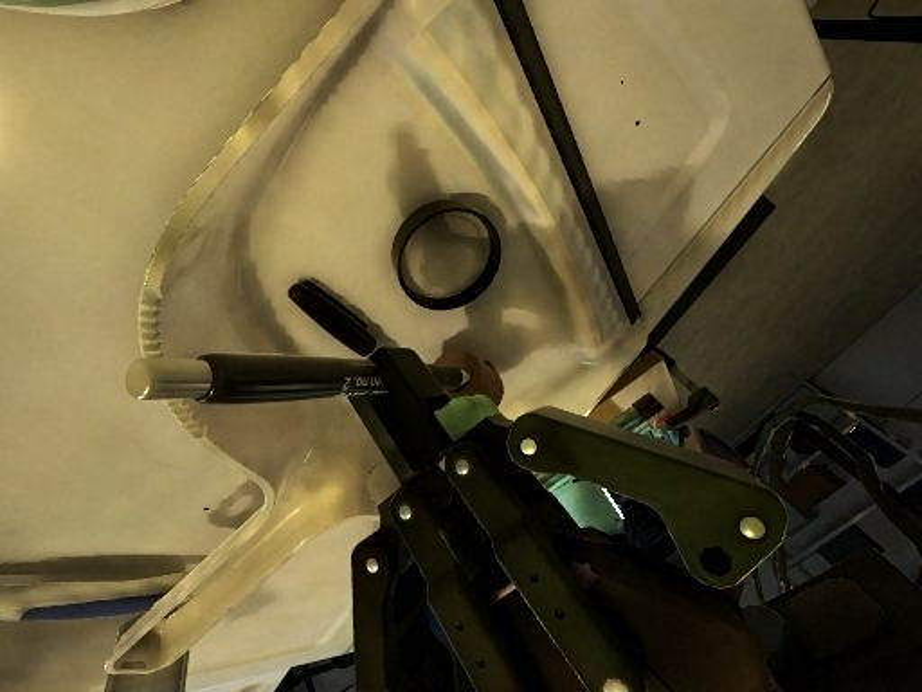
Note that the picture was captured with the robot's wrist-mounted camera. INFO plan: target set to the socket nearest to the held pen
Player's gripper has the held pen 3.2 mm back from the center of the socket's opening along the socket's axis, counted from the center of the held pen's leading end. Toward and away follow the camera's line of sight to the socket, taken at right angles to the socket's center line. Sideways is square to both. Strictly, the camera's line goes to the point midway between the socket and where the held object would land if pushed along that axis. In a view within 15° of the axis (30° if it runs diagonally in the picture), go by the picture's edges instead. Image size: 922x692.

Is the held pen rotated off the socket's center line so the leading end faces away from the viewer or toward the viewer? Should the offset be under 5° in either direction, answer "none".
away
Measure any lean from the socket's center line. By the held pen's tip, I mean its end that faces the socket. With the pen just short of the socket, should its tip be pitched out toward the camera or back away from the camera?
Out toward the camera
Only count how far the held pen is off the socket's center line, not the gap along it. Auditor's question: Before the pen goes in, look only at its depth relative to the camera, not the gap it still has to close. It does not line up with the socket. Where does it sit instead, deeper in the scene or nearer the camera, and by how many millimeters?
Nearer the camera, 8 mm
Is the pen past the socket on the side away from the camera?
No
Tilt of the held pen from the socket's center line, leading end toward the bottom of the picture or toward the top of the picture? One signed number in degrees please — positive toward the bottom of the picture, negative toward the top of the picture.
-11
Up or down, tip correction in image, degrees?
Down 11°
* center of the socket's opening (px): (454, 377)
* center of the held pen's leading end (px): (467, 377)
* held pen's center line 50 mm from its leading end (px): (420, 377)
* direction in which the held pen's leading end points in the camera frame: [0.38, 0.07, 0.92]
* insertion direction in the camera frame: [0.38, 0.29, 0.88]
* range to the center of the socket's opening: 20.7 cm
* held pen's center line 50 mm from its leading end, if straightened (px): (420, 349)
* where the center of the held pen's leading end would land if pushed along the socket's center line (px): (469, 378)
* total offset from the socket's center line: 9 mm
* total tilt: 13°
